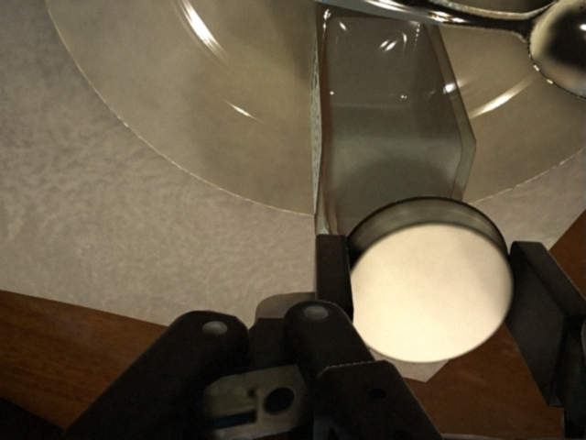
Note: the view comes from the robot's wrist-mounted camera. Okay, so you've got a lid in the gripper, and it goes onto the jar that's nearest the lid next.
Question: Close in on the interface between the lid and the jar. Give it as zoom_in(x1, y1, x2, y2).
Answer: zoom_in(310, 140, 580, 410)
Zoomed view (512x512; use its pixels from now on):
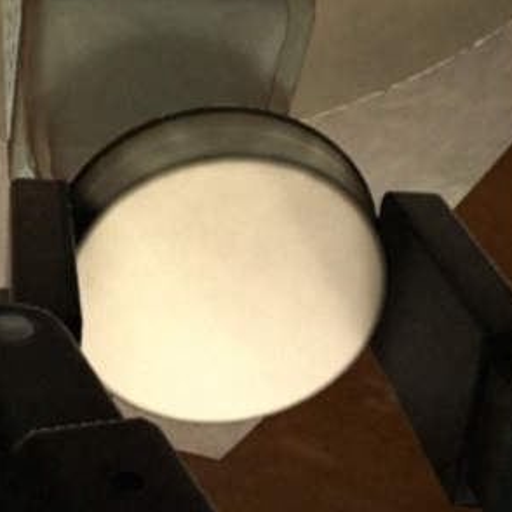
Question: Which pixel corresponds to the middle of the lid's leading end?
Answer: (210, 249)
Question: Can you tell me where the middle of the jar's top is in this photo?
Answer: (171, 215)
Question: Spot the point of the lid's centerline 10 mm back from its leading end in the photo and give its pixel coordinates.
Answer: (222, 292)
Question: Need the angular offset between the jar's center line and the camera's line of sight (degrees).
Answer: 46
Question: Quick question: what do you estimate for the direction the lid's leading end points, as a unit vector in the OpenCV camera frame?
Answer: [0.01, -0.47, 0.88]
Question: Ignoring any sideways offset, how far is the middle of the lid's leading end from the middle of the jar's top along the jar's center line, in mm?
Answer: 7.5 mm
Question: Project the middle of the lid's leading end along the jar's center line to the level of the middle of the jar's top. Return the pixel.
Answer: (202, 209)
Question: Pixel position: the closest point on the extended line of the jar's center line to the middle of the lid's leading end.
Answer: (178, 255)
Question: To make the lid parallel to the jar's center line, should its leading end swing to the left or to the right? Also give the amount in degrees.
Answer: 3° right
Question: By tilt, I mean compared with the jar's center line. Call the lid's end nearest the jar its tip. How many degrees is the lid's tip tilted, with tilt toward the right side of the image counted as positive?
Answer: -3°
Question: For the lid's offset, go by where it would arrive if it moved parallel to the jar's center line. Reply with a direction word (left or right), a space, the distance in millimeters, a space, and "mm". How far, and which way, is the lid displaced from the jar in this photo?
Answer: right 4.3 mm
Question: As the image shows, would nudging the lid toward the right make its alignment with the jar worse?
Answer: Yes
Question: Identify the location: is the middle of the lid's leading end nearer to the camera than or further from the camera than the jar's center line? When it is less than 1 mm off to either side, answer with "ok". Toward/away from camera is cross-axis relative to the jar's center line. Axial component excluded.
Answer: ok
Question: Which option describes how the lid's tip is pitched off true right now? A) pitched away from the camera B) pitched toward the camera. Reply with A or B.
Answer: A
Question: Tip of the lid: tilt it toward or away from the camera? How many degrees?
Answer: Toward, 14°
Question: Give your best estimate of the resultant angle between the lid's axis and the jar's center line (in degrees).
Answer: 15
